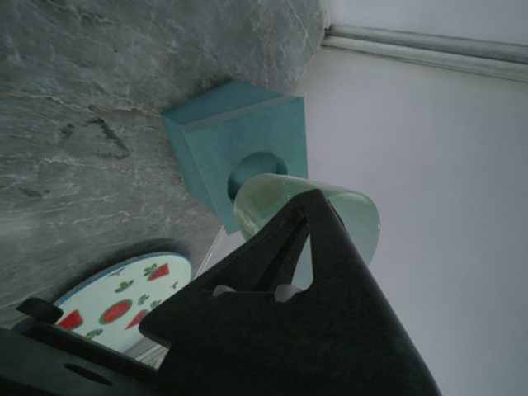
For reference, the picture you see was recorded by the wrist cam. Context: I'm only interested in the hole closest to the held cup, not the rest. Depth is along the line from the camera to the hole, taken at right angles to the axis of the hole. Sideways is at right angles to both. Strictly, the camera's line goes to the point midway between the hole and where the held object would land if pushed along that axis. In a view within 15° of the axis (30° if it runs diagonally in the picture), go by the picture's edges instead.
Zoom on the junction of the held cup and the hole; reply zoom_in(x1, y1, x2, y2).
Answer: zoom_in(150, 100, 340, 290)
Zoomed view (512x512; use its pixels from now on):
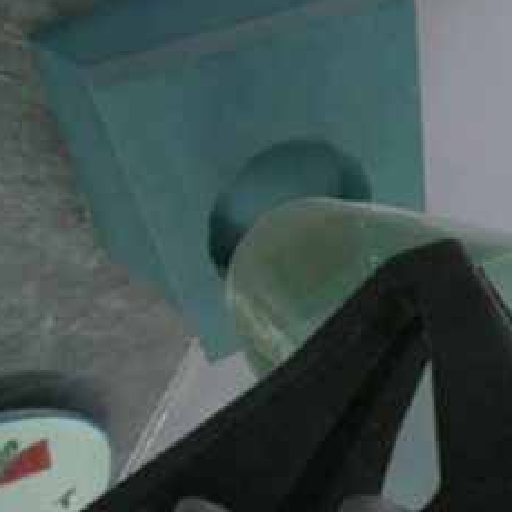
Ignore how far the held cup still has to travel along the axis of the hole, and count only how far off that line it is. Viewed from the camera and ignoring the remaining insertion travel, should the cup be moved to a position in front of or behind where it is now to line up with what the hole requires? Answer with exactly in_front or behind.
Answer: in_front
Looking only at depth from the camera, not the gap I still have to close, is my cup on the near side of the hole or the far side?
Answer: It's on the far side.
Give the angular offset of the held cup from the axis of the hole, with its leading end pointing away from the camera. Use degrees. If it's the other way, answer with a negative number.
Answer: 7
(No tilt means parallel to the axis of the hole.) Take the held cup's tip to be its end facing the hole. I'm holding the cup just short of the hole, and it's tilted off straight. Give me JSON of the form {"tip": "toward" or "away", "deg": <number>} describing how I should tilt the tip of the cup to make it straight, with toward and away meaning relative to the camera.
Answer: {"tip": "toward", "deg": 7}
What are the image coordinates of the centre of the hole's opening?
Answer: (295, 226)
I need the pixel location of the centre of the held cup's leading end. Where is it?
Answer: (304, 277)
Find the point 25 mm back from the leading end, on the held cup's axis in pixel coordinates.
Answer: (337, 304)
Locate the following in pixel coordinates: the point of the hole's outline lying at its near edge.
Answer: (239, 166)
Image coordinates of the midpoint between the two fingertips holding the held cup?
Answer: (434, 267)
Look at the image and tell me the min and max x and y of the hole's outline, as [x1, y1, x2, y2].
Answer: [208, 138, 371, 303]
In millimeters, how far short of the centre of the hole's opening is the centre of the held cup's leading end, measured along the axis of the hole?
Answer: 21.9 mm
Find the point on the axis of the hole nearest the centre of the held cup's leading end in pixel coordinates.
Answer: (321, 251)
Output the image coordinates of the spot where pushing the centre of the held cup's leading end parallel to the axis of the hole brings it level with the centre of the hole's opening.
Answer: (280, 251)
